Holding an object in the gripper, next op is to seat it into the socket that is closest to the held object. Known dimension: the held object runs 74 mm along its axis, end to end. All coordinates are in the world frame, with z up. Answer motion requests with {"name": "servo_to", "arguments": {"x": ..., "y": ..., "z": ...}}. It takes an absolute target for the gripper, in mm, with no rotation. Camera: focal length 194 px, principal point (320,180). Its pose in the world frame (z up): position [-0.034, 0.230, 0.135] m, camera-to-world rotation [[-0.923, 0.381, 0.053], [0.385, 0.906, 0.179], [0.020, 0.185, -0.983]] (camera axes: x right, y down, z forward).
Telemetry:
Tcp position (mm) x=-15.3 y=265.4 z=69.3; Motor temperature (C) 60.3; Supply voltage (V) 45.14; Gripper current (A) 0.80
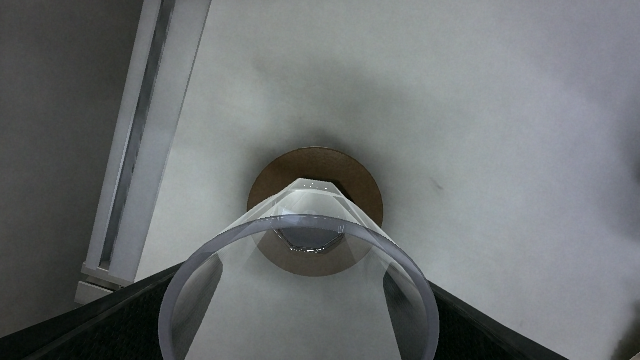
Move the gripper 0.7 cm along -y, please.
{"name": "servo_to", "arguments": {"x": -15.3, "y": 258.4, "z": 69.3}}
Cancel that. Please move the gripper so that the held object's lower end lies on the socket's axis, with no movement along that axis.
{"name": "servo_to", "arguments": {"x": -18.0, "y": 267.4, "z": 69.3}}
